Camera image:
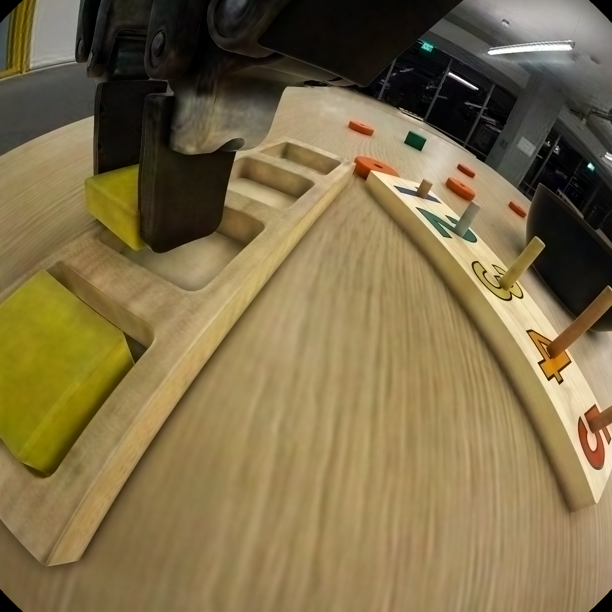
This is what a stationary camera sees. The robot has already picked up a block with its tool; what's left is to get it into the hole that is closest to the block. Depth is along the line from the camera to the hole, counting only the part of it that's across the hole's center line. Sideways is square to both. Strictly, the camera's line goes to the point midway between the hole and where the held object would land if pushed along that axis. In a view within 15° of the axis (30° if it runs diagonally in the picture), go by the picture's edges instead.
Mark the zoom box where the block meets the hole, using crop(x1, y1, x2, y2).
crop(0, 30, 370, 400)
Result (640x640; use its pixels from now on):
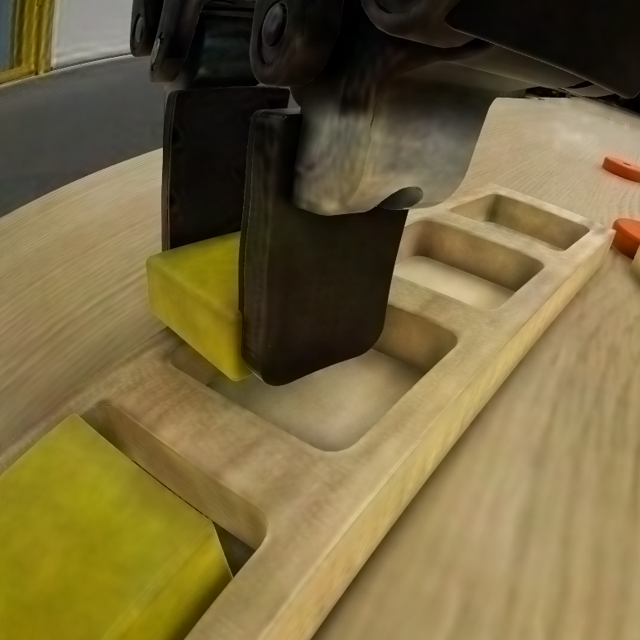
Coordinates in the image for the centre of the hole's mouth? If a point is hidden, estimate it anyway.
(315,341)
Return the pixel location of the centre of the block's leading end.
(261,314)
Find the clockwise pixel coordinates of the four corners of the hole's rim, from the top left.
(158,357), (305,271), (466,336), (338,460)
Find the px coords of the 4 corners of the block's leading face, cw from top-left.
(148,312), (281,267), (383,321), (234,386)
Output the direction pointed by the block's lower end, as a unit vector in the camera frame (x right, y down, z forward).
[-0.29, 0.71, 0.65]
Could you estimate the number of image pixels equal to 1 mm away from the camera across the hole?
3.3
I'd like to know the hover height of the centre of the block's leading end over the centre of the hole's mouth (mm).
2
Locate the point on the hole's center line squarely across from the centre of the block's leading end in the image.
(315,332)
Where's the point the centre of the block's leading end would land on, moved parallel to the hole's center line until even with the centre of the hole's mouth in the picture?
(262,323)
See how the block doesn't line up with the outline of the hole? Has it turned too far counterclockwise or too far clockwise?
clockwise
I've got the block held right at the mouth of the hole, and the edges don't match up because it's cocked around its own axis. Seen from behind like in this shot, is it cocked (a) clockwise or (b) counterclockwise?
a
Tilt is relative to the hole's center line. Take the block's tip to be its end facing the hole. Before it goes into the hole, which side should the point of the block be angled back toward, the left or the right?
It should be angled back toward the right.
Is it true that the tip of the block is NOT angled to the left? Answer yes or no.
no
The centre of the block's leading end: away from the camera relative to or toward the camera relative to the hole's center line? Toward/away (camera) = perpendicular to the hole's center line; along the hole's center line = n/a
away
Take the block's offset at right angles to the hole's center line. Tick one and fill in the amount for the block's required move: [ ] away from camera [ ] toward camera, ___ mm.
Toward camera, 7 mm
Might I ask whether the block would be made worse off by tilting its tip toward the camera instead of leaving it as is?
Yes
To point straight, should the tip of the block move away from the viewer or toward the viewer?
away
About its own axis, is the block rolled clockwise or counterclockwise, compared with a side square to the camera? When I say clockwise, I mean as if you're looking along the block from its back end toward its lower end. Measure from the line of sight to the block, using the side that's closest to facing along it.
counterclockwise
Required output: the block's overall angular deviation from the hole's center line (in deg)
4
